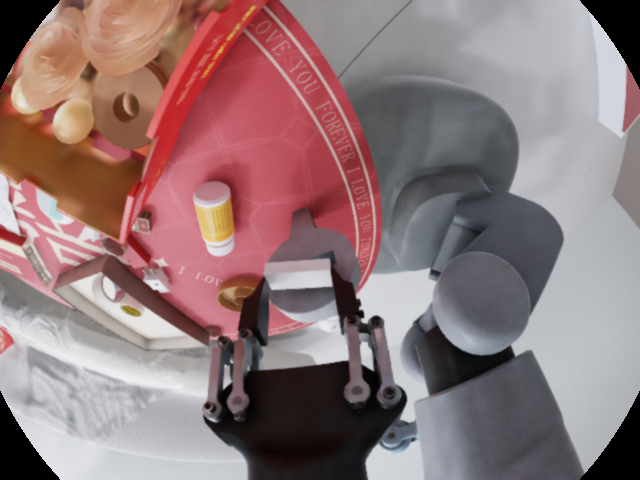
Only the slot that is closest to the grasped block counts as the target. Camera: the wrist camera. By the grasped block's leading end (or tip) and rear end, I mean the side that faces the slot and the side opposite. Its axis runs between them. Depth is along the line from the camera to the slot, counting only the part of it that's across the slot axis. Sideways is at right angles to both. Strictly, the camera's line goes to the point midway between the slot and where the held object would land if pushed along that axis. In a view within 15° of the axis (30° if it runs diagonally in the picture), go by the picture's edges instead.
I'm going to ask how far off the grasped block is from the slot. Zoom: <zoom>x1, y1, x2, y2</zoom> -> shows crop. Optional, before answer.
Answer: <zoom>250, 240, 360, 350</zoom>
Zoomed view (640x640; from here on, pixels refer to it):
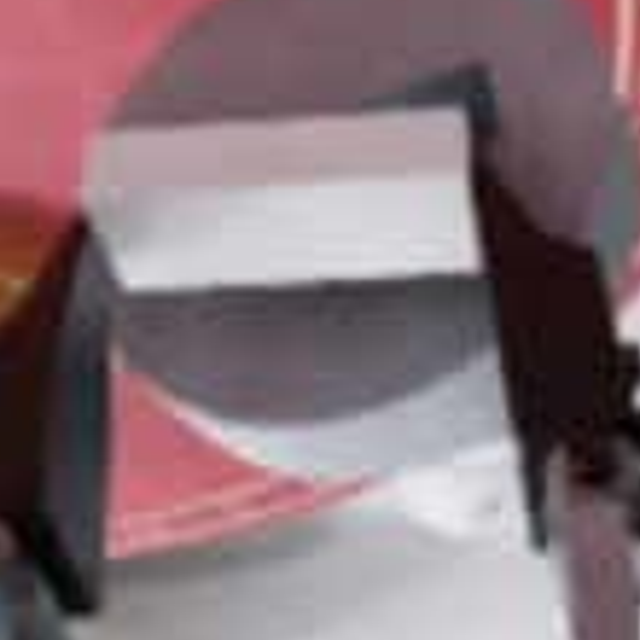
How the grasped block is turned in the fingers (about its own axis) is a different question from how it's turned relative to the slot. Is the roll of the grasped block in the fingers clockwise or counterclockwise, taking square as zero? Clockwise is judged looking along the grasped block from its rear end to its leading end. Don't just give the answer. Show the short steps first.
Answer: Across its leading end, its midline runs from (129, 259) to (481, 238)
Square in the fingers, that would run from (127, 276) to (479, 221)
So it's rolled about 7° clockwise
Final answer: clockwise
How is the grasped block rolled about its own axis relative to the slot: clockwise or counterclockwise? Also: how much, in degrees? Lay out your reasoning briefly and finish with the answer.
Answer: Across its leading end, its midline runs from (129, 259) to (481, 238)
Matched to the slot, that would run from (127, 277) to (479, 220)
So it's rolled about 7° clockwise
Final answer: 7° clockwise
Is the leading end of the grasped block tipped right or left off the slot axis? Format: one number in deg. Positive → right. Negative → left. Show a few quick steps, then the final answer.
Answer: Leading end at (301, 250)
20 mm back along its center line: (273, 162)
If it were straight, that would be at (237, 177)
The difference has a component of 36.9 px right
At about 7.81 px/mm, that's 36.9 / 7.81 = 4.7 mm
Its rear end leans asin(4.7 / 20) = 14° that way, so its leading end points left
Final answer: -14
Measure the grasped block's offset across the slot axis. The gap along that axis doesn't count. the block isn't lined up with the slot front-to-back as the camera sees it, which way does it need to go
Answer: back, away from the camera
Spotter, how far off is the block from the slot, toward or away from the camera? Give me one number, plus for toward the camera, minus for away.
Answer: +16.7 mm
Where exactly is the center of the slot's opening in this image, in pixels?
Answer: (325, 153)
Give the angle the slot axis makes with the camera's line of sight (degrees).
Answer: 41
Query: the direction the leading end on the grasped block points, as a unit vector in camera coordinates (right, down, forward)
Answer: [0.12, 0.69, 0.71]
